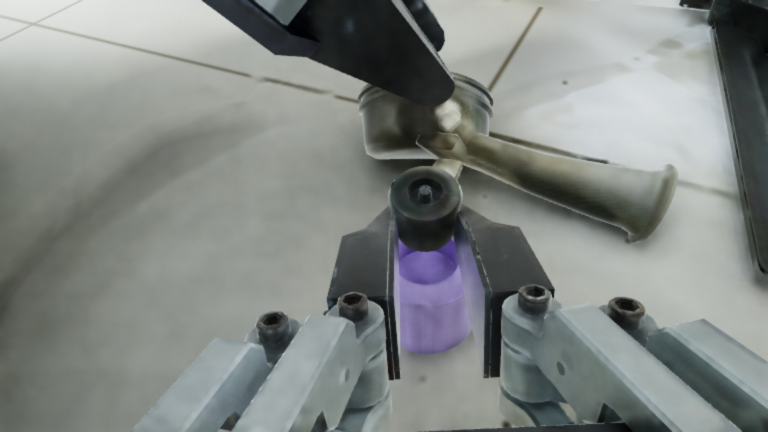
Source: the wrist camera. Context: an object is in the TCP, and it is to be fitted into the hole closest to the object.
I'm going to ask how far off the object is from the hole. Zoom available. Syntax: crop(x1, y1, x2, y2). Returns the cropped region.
crop(320, 120, 530, 330)
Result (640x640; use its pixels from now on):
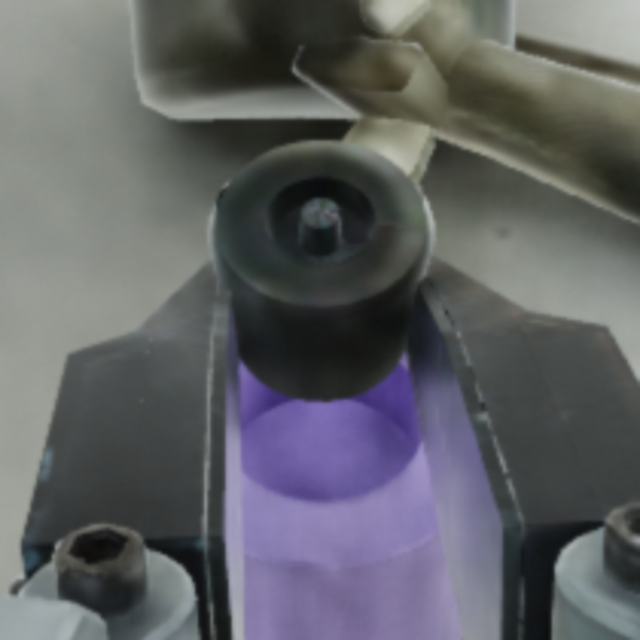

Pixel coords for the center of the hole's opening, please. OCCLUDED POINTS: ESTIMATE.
[321, 413]

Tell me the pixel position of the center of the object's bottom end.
[320, 333]

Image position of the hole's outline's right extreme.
[426, 412]

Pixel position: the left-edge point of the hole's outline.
[217, 415]

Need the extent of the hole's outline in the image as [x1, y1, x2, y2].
[217, 334, 425, 502]

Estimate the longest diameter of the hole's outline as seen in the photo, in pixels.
209 px

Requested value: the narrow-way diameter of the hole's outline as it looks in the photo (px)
167 px

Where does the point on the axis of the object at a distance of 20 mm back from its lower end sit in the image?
[320, 211]

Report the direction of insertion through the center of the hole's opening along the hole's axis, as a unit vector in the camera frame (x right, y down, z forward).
[0.08, 0.66, 0.74]

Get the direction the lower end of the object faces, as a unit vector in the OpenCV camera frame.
[0.07, 0.57, 0.82]

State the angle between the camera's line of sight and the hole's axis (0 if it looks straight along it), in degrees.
37°

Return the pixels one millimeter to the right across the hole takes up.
9.0

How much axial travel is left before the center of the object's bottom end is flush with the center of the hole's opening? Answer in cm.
1.71 cm

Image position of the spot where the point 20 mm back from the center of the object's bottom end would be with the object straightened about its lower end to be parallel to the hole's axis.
[317, 192]

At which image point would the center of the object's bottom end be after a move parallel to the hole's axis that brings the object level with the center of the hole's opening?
[322, 432]

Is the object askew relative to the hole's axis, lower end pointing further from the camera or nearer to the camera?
Further

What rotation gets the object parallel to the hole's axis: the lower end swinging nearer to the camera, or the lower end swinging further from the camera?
Nearer

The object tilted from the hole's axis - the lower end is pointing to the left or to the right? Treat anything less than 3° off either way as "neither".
neither

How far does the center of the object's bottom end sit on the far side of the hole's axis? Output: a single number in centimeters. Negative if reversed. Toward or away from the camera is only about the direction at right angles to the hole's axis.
-0.26

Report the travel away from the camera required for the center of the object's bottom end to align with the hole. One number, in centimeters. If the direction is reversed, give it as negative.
0.26

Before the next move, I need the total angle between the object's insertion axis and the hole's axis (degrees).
7°

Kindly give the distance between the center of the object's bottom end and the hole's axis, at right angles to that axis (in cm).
0.26 cm
